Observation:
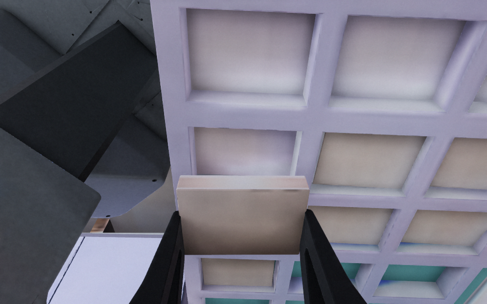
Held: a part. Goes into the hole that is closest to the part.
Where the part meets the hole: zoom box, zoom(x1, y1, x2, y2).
zoom(180, 100, 370, 290)
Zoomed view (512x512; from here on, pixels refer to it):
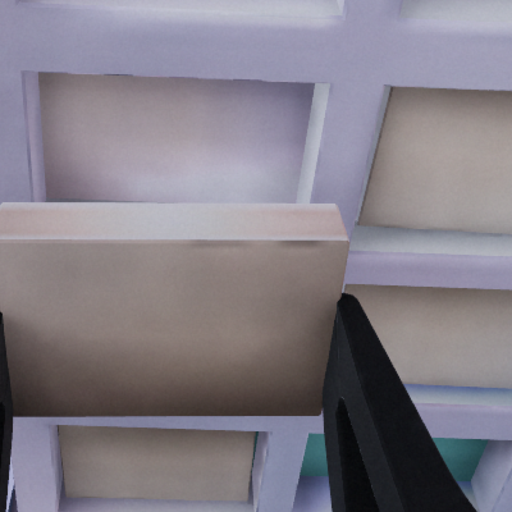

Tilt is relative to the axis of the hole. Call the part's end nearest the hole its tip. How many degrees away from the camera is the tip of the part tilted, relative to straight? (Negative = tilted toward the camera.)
4°

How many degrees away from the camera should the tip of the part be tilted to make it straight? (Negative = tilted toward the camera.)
-4°

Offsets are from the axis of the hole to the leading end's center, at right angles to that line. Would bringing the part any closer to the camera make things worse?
No

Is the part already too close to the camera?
No

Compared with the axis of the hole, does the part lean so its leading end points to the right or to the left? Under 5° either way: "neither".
neither

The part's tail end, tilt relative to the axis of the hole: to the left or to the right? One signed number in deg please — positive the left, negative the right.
-2

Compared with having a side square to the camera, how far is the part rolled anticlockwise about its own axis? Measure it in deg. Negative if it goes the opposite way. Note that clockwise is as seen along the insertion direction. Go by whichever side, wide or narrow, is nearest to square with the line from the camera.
-2

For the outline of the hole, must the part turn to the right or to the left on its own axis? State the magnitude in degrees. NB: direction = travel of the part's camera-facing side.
right, 1°
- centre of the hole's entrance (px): [173, 167]
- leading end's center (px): [167, 293]
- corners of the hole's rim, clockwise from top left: [22, 71], [332, 84], [302, 250], [35, 239]
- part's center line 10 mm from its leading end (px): [169, 336]
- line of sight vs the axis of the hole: 37°
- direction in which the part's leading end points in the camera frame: [-0.02, -0.51, 0.86]
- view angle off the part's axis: 42°
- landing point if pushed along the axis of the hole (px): [171, 177]
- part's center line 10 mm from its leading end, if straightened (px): [166, 339]
